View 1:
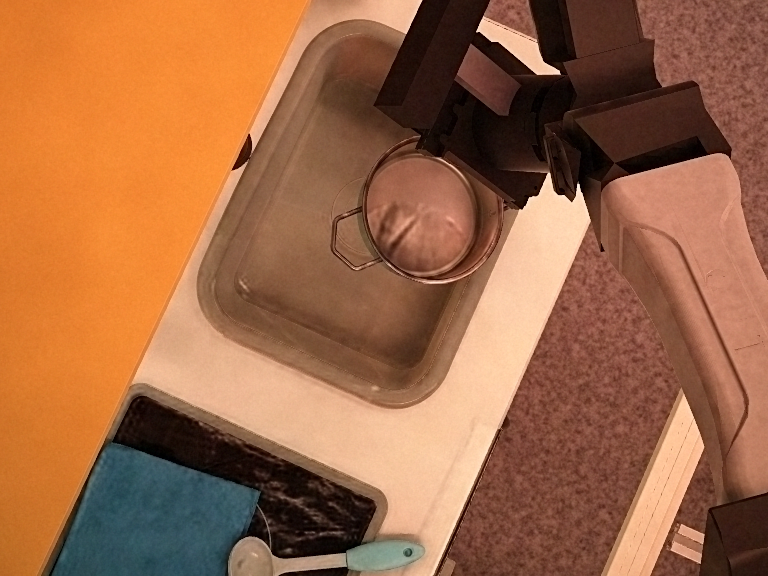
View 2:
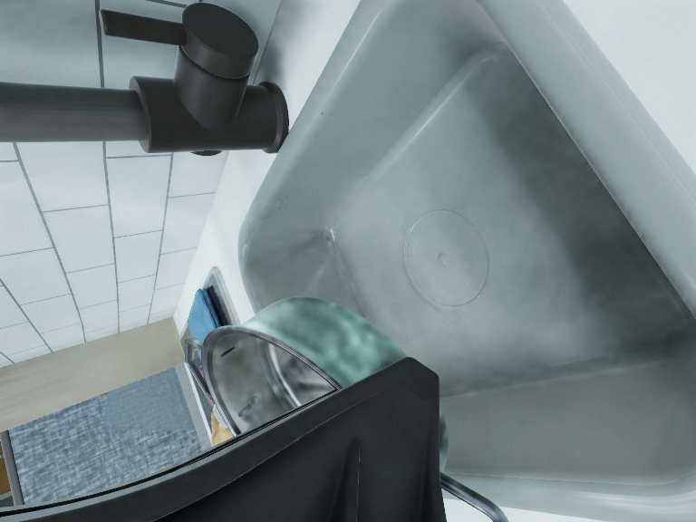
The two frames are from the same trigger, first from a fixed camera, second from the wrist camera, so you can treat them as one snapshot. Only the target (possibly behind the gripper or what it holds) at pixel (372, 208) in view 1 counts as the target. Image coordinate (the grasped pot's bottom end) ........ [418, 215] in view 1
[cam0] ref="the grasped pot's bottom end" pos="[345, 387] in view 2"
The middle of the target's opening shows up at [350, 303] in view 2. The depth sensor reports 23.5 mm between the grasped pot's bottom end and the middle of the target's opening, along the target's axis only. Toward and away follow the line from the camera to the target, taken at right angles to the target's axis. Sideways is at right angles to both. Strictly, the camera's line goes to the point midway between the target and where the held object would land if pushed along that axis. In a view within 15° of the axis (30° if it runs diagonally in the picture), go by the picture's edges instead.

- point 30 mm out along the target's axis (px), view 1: [373, 200]
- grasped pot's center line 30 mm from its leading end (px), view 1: [433, 209]
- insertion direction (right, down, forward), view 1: [-0.01, 0.12, 0.99]
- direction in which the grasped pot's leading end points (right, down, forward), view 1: [-0.31, 0.08, 0.95]
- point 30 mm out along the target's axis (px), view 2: [296, 324]
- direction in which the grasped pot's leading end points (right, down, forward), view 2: [0.57, -0.42, 0.70]
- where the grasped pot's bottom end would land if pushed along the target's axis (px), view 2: [385, 364]
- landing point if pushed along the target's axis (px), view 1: [417, 220]
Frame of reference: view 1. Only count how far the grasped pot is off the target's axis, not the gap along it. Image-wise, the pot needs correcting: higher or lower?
Higher
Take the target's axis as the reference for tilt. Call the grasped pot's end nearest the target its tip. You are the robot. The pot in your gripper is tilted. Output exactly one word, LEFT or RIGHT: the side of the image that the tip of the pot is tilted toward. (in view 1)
LEFT
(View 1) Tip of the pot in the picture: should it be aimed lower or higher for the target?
lower
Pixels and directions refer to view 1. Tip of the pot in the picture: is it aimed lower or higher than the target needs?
higher
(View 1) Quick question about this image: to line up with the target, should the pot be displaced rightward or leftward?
It should be displaced leftward.
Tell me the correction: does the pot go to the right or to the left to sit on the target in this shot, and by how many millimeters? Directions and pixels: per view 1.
To the left, 31 millimeters
